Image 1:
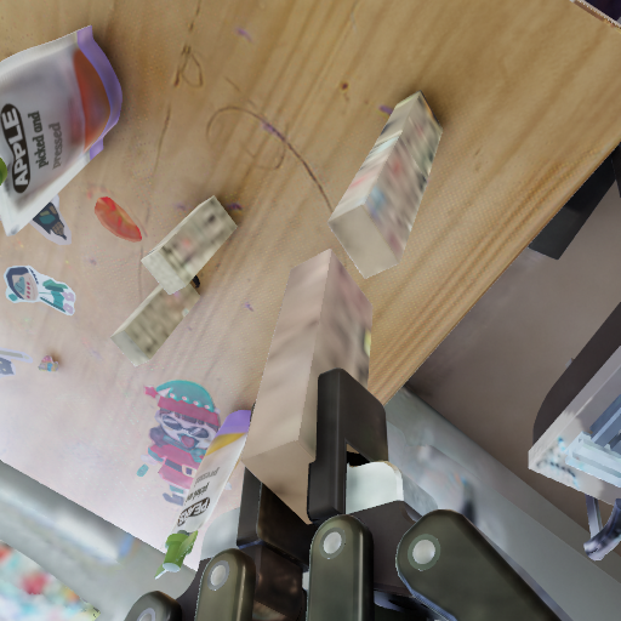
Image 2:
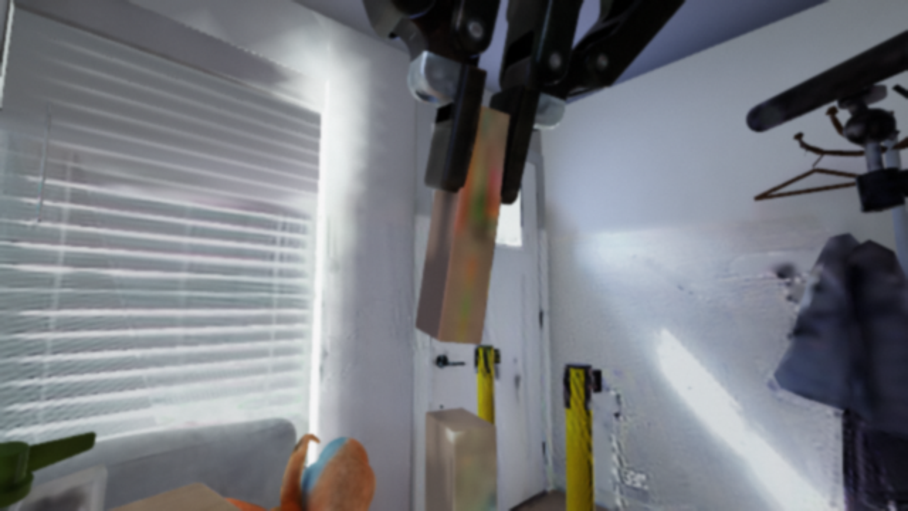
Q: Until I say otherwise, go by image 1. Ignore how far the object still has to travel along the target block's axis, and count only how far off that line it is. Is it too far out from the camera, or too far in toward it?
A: Too far out from the camera, 3.2 mm.
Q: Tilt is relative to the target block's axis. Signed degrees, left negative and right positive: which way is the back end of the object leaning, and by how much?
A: +9°
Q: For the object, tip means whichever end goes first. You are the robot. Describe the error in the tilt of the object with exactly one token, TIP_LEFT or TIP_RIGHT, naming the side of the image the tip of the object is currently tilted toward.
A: TIP_LEFT
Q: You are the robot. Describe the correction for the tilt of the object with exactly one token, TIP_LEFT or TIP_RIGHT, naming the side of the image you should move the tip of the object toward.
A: TIP_RIGHT
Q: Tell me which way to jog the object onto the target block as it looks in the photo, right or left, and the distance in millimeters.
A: Right, 3.0 millimeters
